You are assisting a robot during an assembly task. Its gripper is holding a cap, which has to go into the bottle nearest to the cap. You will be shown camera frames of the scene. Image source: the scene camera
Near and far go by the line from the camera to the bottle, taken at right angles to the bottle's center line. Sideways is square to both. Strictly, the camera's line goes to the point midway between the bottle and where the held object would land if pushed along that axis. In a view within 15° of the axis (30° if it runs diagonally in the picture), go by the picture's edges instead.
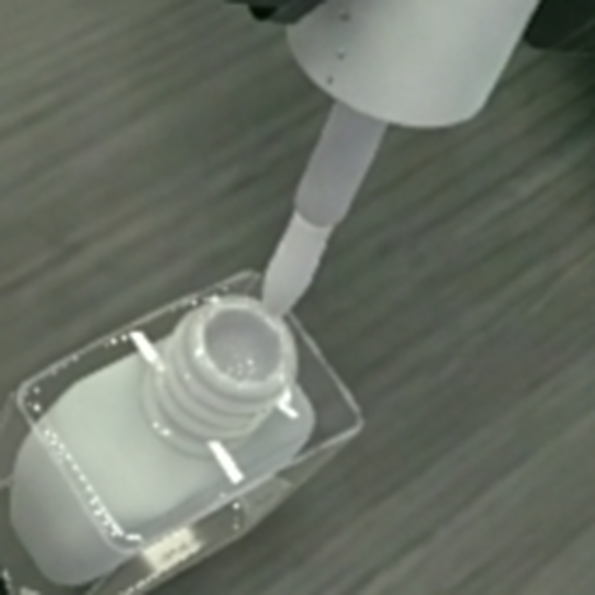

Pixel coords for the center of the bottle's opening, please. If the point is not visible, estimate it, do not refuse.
(244, 343)

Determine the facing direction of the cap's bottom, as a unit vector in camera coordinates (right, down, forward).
[-0.25, 0.60, 0.76]

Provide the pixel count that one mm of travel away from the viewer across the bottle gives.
9.2

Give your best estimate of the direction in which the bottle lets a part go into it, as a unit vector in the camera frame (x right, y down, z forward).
[-0.29, 0.37, 0.88]

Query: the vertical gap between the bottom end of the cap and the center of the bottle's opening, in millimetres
6.5 mm

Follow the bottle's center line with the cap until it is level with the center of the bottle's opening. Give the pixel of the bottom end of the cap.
(246, 343)

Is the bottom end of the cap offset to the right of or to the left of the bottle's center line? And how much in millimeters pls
Right, 0.1 mm

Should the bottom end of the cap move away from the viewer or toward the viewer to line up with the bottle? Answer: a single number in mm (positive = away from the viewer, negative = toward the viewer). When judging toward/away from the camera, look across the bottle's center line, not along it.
-0.1

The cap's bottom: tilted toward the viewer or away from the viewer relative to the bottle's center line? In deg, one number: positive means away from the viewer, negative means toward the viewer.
-11.2

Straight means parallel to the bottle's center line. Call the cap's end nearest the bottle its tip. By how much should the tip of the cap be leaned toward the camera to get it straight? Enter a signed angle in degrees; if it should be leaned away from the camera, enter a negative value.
-11.2°
